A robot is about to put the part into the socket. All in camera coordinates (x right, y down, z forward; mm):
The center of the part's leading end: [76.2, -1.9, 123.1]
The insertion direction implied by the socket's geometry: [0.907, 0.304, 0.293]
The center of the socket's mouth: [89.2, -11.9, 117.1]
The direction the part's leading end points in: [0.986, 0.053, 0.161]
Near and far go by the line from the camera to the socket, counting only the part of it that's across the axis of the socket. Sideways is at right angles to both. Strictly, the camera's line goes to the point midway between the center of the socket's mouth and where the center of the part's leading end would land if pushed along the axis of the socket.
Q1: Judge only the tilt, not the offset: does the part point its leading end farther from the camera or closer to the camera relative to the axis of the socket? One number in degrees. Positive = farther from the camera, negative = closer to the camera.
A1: -2

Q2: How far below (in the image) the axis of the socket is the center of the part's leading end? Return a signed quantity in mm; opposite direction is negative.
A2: 15.7

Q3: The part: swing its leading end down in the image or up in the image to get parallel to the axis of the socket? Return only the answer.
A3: Down
